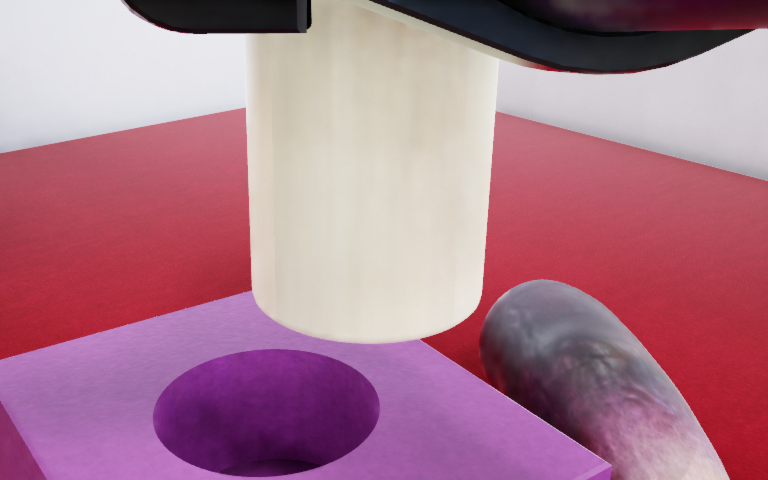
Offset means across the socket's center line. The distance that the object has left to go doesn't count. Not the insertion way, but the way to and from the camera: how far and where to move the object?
1.4 mm closer to the camera

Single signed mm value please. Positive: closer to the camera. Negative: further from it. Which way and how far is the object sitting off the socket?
-1.4

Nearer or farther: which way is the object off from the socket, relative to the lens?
Farther

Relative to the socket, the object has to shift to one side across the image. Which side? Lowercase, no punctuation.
left

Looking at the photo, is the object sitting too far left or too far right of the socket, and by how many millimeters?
Too far right, 21.8 mm

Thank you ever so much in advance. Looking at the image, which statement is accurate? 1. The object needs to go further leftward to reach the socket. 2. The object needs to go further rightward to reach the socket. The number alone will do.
1
